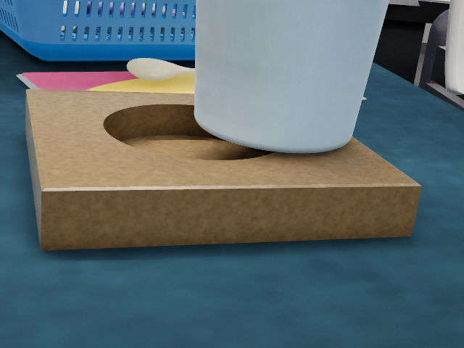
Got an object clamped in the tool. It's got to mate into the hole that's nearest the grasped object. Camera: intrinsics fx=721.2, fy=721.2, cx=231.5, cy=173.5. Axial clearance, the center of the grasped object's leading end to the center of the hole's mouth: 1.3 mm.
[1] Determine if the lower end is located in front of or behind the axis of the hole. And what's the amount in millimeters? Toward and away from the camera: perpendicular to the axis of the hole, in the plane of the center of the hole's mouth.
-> behind, 9.1 mm
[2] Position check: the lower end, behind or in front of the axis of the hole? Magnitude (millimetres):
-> behind, 9.1 mm
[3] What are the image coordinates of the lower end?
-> (272, 128)
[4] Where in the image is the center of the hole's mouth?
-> (195, 129)
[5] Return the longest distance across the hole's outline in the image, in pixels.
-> 182 px
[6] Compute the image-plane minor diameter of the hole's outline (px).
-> 54 px
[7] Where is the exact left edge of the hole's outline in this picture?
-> (105, 118)
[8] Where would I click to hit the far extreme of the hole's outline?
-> (202, 106)
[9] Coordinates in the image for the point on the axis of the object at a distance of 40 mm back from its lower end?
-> (286, 28)
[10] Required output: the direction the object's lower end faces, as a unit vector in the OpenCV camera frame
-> [-0.12, 0.93, 0.35]
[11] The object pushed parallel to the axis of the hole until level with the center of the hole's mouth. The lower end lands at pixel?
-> (271, 131)
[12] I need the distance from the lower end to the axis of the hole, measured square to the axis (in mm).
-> 31.4 mm
